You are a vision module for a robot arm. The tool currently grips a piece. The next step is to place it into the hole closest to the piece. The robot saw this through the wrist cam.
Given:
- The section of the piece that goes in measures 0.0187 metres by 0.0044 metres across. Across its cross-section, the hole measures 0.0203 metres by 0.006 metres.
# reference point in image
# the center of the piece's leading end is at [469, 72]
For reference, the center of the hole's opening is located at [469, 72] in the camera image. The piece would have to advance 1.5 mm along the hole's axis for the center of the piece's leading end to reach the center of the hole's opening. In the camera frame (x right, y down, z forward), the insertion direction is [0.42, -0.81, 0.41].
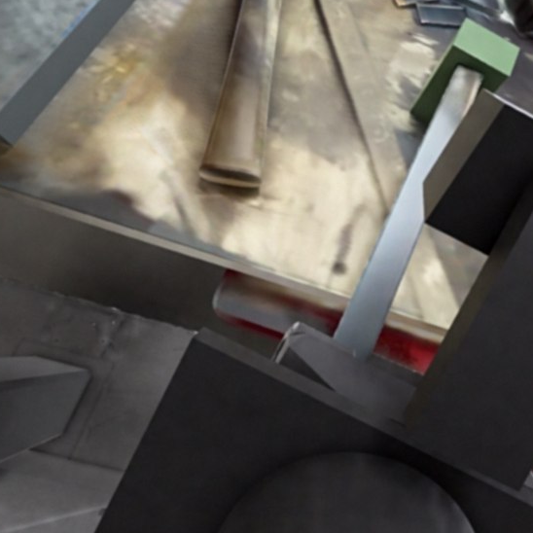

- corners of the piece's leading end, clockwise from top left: [458, 64], [484, 75], [481, 79], [456, 68]
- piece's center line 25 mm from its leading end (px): [457, 99]
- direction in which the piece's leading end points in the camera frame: [0.42, -0.84, 0.34]
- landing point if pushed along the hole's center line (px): [470, 70]

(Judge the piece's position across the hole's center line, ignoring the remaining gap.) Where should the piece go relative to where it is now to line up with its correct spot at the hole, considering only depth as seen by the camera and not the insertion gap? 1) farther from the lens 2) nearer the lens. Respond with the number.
1

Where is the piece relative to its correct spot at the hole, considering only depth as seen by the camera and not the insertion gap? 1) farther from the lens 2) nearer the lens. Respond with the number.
2

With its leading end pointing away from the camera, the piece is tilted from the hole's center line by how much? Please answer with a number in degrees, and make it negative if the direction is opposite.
-5
